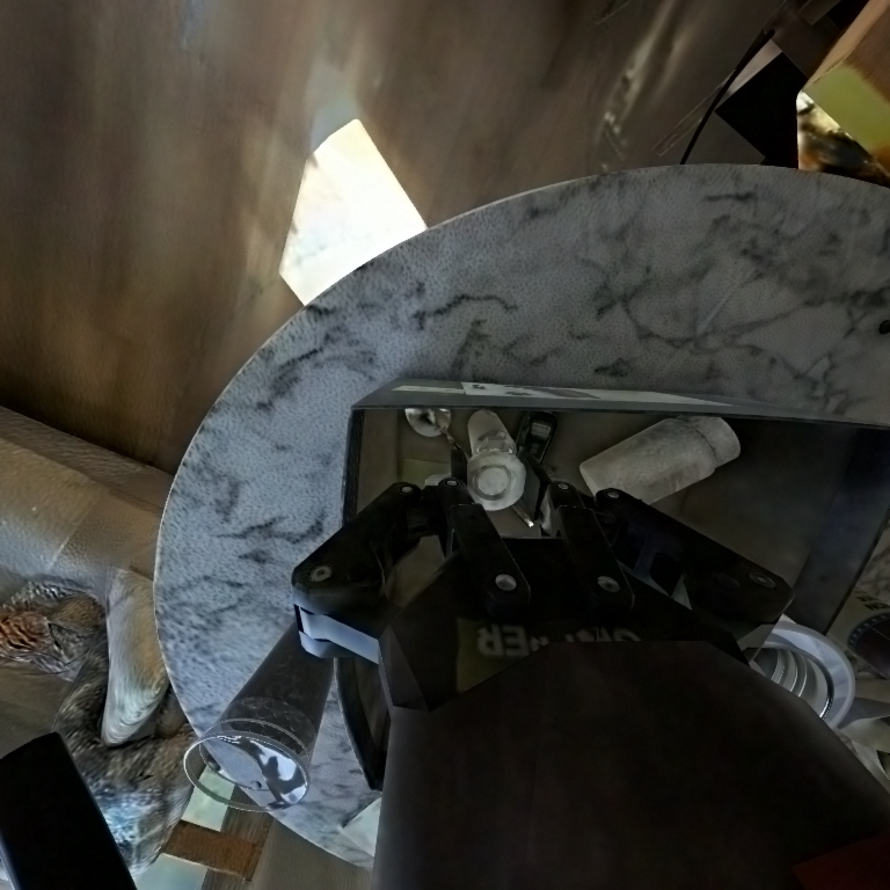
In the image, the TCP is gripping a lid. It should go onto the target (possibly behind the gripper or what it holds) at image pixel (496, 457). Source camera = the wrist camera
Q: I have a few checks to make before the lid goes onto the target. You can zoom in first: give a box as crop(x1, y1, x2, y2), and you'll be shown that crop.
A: crop(440, 390, 560, 510)
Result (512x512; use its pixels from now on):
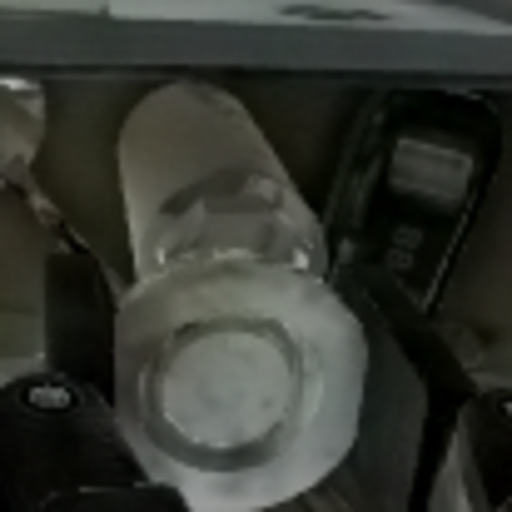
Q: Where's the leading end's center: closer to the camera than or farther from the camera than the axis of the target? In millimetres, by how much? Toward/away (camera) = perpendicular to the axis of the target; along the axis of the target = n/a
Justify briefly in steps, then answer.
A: Leading end at (213,347), target at (239,285)
Gap along the axis ≈ 16.6 mm
Pushed straight on, it lands at (200,301)
Its miss has a component of 3.9 px farther from the camera
Scale that way ≈ 6.59 px/mm
Offset = 3.9 / 6.59 = 0.6 mm
Final answer: 0.6 mm farther
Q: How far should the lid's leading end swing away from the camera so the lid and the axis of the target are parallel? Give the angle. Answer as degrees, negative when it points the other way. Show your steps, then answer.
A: Leading end at (213,347)
10 mm back along its center line: (225,384)
If it were straight, that would be at (222,379)
The difference has a component of 6.6 px farther from the camera
At about 7.48 px/mm, that's 6.6 / 7.48 = 0.9 mm
Its back end leans asin(0.9 / 10) = 5° that way, so its leading end points closer to the camera
Final answer: 5
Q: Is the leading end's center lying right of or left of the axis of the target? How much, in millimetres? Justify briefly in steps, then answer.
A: Leading end at (213,347), target at (239,285)
Gap along the axis ≈ 16.6 mm
Pushed straight on, it lands at (200,301)
Its miss has a component of 41.9 px left
Scale that way ≈ 7.12 px/mm
Offset = 41.9 / 7.12 = 5.9 mm
Final answer: 5.9 mm left
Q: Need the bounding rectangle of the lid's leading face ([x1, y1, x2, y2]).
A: [105, 247, 322, 441]
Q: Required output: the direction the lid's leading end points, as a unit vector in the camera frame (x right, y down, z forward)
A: [-0.01, -0.38, 0.93]
